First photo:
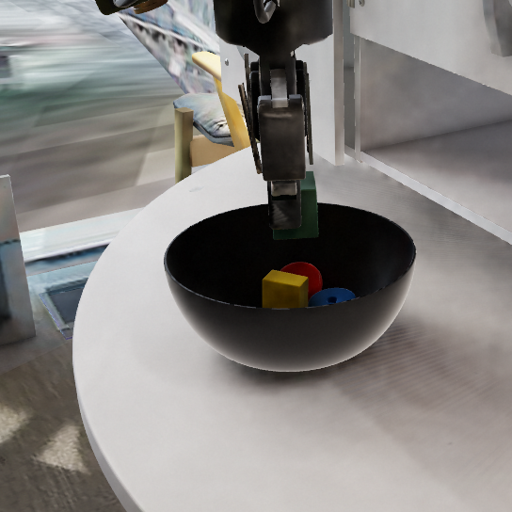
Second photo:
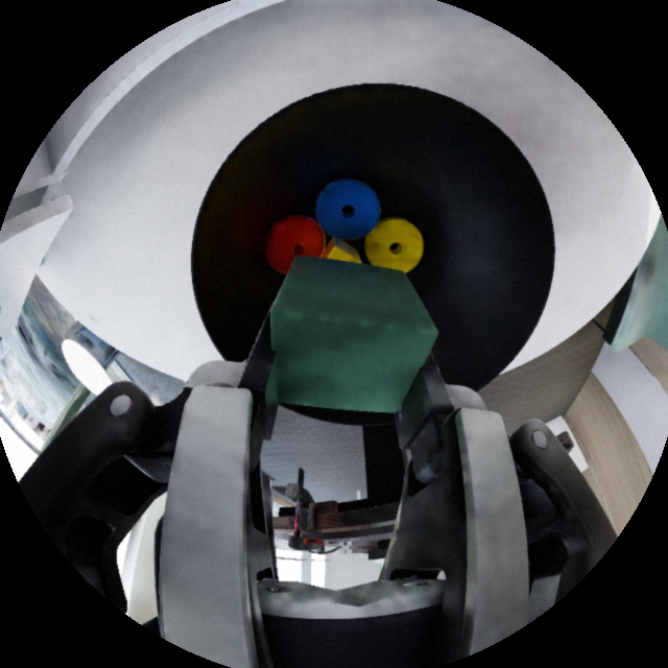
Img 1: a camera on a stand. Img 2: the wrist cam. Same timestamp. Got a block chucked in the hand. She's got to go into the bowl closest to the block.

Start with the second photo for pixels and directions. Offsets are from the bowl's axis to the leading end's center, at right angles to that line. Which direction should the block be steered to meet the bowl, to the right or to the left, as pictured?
It should be steered to the right.
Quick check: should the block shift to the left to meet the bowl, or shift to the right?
It should shift to the right.
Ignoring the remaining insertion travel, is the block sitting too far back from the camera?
No.
